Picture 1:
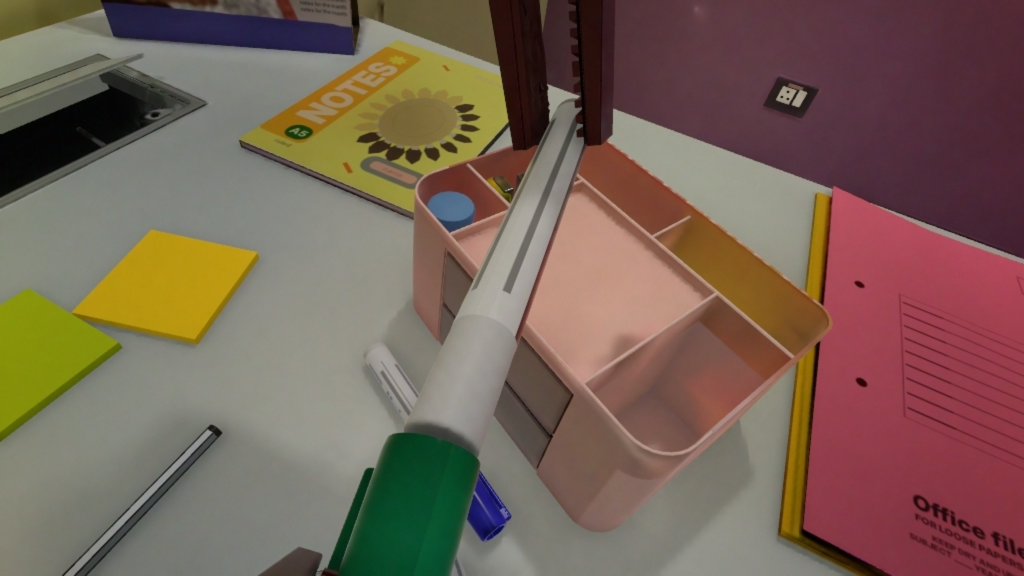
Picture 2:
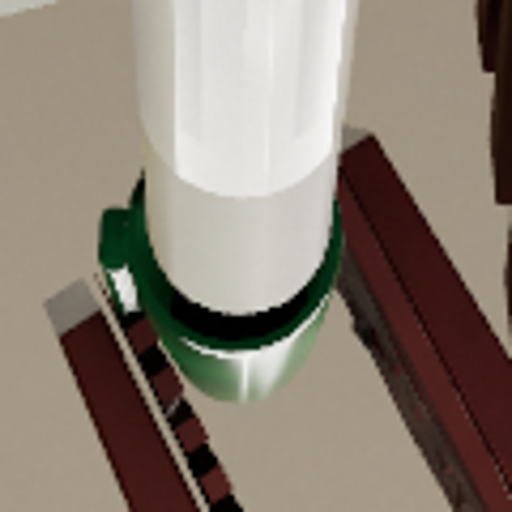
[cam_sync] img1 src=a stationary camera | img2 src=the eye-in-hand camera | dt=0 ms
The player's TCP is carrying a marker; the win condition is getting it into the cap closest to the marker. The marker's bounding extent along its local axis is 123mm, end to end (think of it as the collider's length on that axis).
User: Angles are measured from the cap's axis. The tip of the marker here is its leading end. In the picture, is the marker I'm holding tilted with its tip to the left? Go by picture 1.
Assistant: Yes
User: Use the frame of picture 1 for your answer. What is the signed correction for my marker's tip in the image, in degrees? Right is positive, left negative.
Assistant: 5.0°
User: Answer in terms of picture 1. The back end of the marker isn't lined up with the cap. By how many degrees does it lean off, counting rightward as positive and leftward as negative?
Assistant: +5.0°
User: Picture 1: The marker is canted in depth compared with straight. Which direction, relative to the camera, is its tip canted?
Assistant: Toward the camera
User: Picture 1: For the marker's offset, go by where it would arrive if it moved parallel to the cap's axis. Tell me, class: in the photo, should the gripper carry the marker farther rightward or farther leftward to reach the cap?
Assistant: It should carry it farther leftward.
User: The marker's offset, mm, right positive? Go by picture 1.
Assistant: 0.6 mm
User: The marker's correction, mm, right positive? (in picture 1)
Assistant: -0.6 mm
